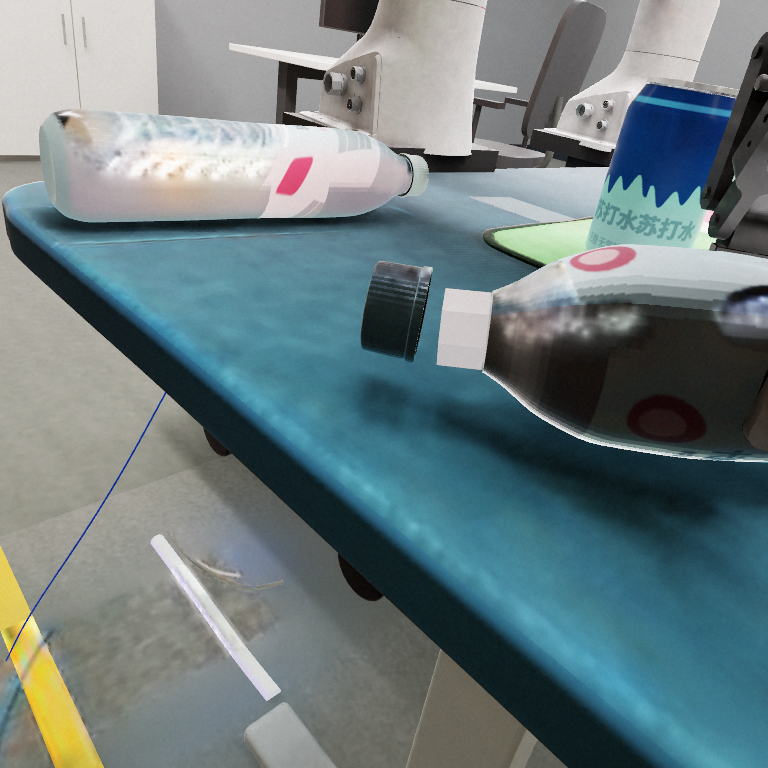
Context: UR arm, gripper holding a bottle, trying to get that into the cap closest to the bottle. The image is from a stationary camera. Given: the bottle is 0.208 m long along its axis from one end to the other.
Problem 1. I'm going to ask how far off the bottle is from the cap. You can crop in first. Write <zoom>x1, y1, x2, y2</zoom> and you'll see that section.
<zoom>320, 120, 740, 540</zoom>
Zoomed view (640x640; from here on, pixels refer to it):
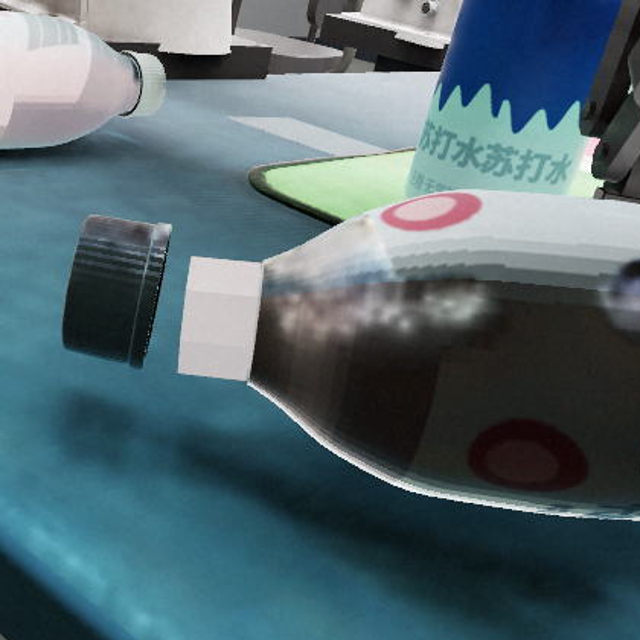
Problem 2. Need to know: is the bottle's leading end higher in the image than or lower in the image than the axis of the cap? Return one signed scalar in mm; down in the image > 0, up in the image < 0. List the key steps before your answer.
Leading end at [185, 315], cap at [157, 298]
Gap along the axis ≈ 7.0 mm
Pushed straight in, it lands at [154, 309]
Its miss has a component of 11.0 px down in the image
Scale that way ≈ 4.42 px/mm
Offset = 11.0 / 4.42 = 2.5 mm
Answer: 2.5
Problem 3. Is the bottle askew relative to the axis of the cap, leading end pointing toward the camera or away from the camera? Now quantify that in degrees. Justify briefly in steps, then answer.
Leading end at [185, 315]
50 mm back along its center line: [410, 340]
If it were straight, that would be at [404, 357]
The difference has a component of 2.9 px toward the camera
At about 1.14 px/mm, that's 2.9 / 1.14 = 2.5 mm
Its rear end leans asin(2.5 / 50) = 3° that way, so its leading end points away from the camera
Answer: away, 3°
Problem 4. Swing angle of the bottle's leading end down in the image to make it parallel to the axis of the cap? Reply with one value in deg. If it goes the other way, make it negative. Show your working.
Leading end at [185, 315]
50 mm back along its center line: [410, 340]
If it were straight, that would be at [404, 357]
The difference has a component of 18.2 px up in the image
At about 4.52 px/mm, that's 18.2 / 4.52 = 4.0 mm
Its rear end leans asin(4.0 / 50) = 5° that way, so its leading end points down in the image
Answer: -5
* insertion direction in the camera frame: [-0.98, -0.20, 0.06]
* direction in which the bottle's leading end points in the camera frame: [-0.98, -0.12, 0.12]
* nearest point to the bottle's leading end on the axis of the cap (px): [187, 304]
